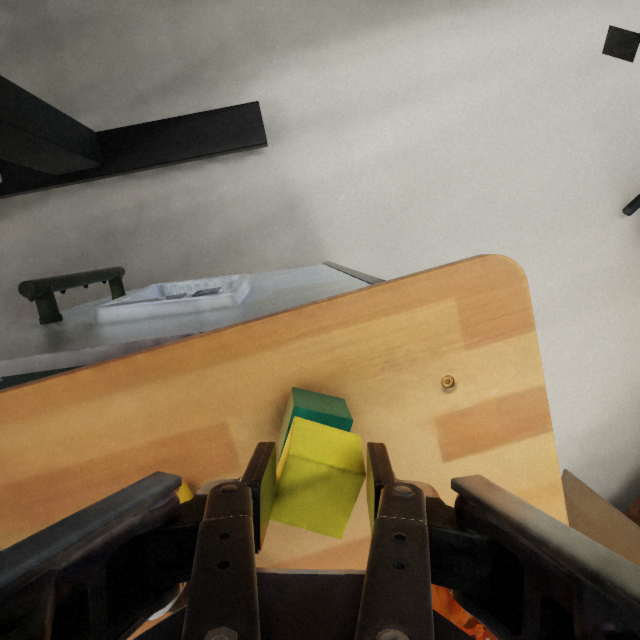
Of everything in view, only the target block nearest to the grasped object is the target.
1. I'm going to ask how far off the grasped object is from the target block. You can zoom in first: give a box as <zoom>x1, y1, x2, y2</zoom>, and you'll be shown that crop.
<zoom>240, 340, 410, 510</zoom>
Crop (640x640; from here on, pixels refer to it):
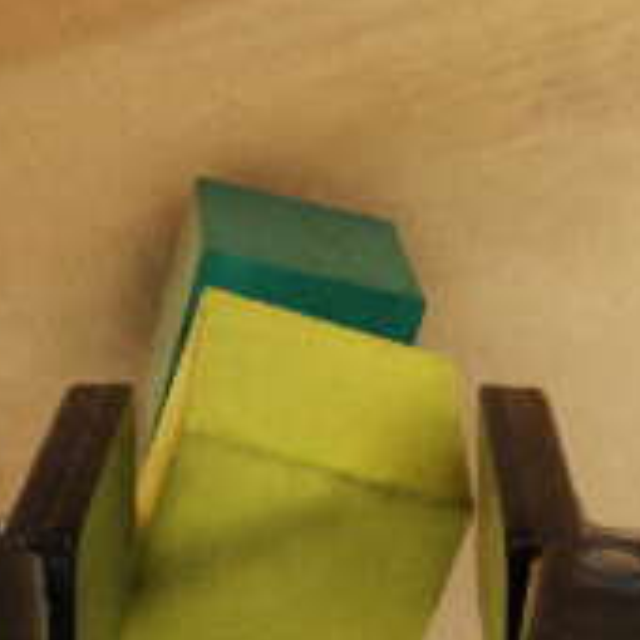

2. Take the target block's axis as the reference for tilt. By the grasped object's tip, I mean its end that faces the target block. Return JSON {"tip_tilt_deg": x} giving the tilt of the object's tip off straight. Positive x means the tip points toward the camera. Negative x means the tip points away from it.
{"tip_tilt_deg": 3.2}

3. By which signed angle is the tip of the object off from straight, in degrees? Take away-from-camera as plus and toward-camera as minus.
-3.2°

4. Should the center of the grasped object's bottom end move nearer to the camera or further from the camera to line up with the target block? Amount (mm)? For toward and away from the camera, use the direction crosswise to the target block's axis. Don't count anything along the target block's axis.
3.2 mm further

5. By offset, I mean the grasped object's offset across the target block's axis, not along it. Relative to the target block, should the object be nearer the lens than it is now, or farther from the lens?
Farther

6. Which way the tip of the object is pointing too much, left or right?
It points too much to the right.

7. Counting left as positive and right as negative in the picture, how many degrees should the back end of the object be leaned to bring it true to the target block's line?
-6.5°

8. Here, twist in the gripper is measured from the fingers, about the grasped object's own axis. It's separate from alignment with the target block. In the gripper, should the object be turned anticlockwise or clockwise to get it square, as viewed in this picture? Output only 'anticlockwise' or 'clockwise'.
anticlockwise

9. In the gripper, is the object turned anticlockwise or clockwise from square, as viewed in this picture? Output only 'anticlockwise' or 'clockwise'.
clockwise

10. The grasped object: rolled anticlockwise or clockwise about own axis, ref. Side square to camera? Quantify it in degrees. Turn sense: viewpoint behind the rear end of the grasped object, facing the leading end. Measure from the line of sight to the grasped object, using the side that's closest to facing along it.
15.2° clockwise

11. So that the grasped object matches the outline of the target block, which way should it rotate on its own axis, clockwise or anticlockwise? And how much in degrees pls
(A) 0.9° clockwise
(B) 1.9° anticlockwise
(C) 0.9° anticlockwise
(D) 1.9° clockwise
B

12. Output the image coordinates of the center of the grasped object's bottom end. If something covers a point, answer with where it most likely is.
x=291, y=431

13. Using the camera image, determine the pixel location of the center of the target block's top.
x=286, y=384

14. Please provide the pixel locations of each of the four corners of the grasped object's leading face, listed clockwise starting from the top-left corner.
x=205, y=283, x=455, y=357, x=374, y=572, x=132, y=503

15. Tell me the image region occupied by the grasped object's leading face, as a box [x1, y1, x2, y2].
[132, 283, 455, 572]

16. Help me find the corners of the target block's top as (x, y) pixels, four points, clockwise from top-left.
x=202, y=249, x=430, y=301, x=366, y=515, x=141, y=467

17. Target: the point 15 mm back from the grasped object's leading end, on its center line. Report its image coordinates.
x=288, y=509

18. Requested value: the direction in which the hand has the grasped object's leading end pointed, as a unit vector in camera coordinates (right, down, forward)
[0.02, -0.24, 0.97]

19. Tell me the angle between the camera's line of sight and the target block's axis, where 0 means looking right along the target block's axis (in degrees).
26.1

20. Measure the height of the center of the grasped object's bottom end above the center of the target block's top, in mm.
18.2

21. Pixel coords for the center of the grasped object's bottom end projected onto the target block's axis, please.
x=298, y=456

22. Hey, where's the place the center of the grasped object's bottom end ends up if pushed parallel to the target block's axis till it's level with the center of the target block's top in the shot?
x=279, y=361

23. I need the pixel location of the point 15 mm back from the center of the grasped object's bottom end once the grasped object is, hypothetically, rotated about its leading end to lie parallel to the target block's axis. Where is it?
x=303, y=499
